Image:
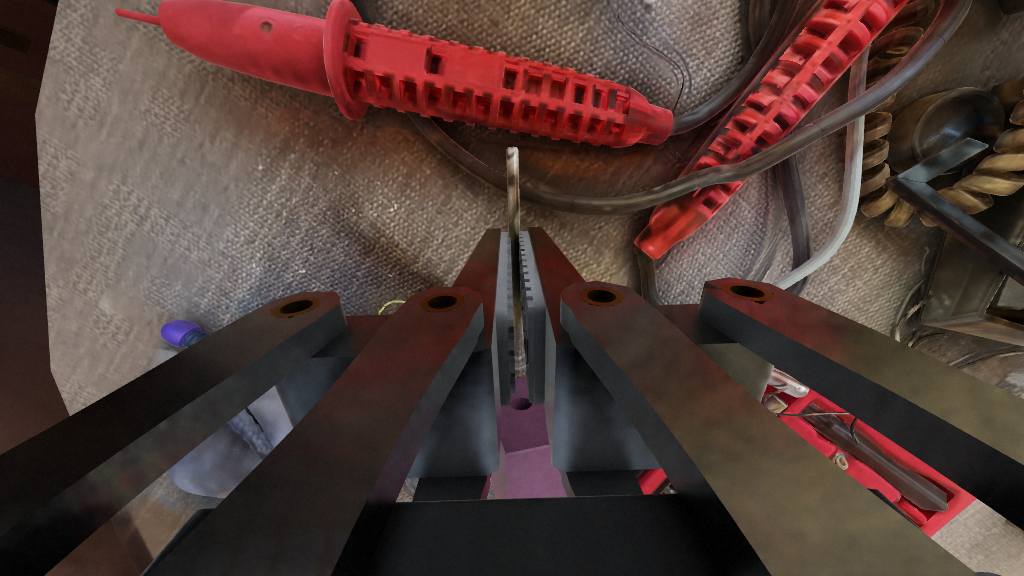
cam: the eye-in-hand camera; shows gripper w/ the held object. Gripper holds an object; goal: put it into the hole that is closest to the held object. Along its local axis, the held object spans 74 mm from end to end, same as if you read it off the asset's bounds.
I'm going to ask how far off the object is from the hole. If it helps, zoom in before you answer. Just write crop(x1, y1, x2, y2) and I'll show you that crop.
crop(430, 290, 650, 510)
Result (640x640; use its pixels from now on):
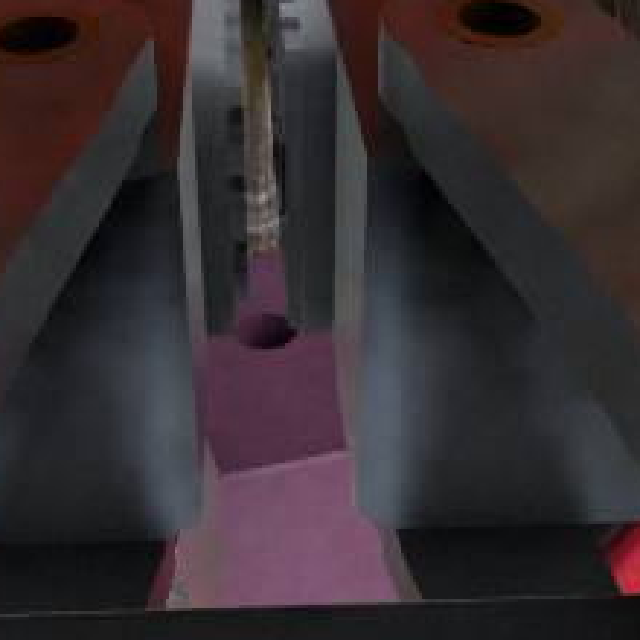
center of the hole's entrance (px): (264, 331)
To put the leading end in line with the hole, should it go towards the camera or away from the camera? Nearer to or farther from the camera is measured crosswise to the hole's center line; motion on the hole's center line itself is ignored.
away
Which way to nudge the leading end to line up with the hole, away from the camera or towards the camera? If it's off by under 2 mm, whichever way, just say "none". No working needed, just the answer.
away
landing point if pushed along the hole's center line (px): (260, 368)
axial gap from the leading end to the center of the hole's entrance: 20.4 mm
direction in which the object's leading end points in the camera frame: [0.03, 0.96, 0.26]
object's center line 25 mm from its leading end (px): (251, 32)
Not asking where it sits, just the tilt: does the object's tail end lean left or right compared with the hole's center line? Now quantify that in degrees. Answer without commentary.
0°
